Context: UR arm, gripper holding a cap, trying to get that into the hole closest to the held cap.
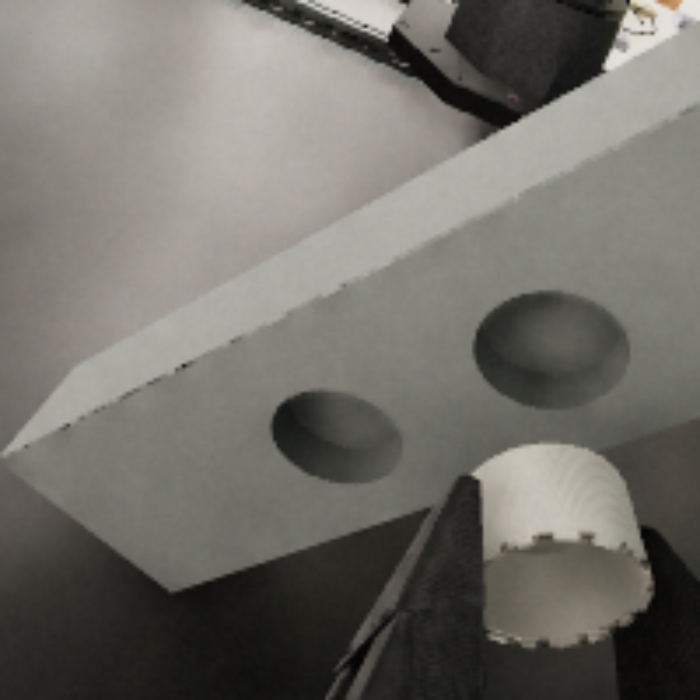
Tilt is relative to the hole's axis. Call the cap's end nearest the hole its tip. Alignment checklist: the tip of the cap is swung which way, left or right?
left
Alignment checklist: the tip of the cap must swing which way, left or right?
right
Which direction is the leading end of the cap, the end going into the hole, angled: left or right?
left
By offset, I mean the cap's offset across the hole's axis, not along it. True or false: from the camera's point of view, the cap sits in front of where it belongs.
False
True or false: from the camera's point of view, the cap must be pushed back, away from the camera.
False
